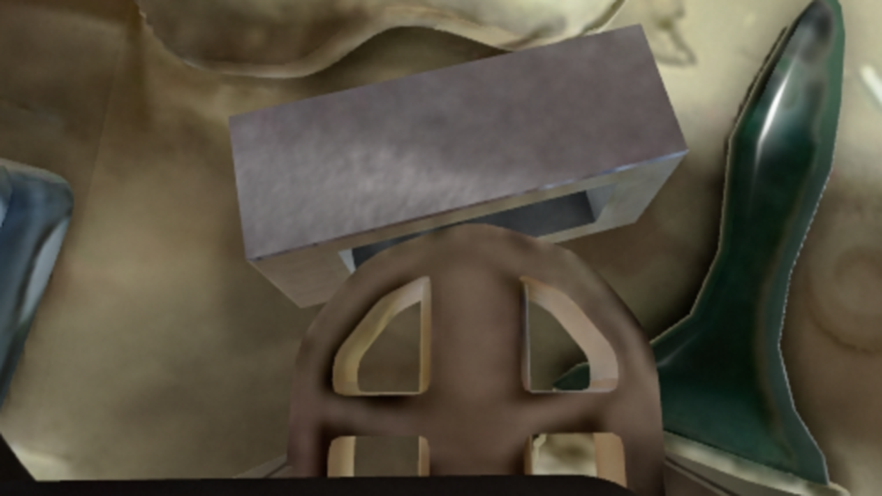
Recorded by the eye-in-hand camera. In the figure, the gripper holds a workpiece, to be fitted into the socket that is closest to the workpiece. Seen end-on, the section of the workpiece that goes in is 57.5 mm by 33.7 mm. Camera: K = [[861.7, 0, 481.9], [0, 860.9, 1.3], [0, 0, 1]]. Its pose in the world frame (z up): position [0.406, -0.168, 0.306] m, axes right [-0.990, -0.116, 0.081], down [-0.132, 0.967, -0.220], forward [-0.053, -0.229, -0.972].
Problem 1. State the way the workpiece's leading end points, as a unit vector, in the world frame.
[0.11, -0.97, -0.19]
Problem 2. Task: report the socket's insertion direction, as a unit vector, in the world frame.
[0.33, -0.90, -0.26]
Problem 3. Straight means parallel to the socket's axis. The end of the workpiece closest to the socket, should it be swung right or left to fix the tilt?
It should be swung left.
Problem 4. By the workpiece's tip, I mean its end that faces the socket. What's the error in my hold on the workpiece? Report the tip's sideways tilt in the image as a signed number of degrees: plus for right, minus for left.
14°
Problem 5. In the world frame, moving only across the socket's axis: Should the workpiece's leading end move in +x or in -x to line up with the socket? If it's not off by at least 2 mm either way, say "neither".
-x
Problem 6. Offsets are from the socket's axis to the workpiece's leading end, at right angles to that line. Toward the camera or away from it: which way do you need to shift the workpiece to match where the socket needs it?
Away
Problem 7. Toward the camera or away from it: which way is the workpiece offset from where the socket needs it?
Toward
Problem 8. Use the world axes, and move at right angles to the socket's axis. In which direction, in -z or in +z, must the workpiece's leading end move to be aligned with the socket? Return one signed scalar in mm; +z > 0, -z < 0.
-33.3
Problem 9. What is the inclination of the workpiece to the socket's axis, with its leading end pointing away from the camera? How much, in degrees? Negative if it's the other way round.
-3
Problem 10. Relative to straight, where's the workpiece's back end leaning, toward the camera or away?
It's leaning away from the camera.
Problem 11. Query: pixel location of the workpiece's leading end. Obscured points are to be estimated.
[473, 239]
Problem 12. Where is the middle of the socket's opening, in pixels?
[480, 235]
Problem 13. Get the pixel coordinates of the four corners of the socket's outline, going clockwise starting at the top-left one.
[337, 252], [618, 181], [595, 222], [357, 283]
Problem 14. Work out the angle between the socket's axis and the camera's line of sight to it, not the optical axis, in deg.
78
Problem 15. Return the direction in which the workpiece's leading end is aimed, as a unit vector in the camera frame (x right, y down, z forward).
[-0.01, -0.91, 0.41]
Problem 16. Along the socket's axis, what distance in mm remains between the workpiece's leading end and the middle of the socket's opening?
7.5 mm
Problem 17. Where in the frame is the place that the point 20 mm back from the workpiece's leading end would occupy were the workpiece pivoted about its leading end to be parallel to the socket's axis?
[501, 349]
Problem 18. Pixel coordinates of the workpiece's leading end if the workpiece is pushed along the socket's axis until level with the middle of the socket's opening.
[464, 200]
